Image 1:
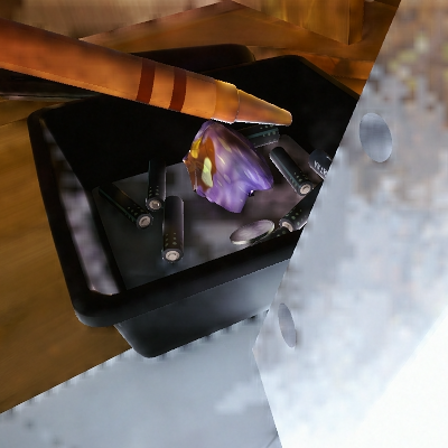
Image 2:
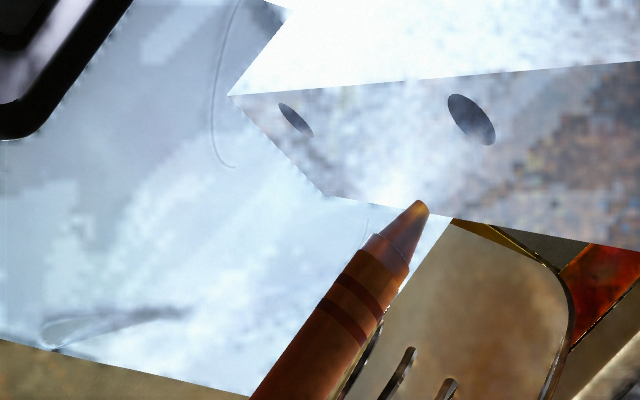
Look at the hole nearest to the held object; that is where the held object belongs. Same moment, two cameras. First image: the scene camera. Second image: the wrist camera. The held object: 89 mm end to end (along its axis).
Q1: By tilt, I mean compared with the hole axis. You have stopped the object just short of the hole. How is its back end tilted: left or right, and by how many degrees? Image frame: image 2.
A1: Left, 3°

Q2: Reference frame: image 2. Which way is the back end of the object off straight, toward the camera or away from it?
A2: Toward the camera, by 5°.

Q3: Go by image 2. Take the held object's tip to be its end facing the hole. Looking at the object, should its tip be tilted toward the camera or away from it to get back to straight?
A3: toward

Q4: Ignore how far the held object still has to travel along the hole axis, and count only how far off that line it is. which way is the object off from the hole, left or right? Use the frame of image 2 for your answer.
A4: right

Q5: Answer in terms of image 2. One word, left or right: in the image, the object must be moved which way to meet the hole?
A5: left
